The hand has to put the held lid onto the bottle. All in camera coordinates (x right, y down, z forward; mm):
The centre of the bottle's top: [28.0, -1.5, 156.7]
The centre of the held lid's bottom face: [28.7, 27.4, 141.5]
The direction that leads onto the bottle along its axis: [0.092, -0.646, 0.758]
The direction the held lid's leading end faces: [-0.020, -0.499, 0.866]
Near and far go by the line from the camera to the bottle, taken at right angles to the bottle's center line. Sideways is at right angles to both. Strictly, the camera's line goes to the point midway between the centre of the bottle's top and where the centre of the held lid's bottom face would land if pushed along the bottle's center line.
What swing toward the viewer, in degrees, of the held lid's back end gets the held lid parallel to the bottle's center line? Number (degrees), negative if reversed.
-9
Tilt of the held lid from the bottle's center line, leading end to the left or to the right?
left
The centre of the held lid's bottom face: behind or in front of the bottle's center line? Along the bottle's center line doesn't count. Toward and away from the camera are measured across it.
behind
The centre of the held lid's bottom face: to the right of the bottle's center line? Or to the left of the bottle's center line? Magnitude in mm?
right, 1.4 mm
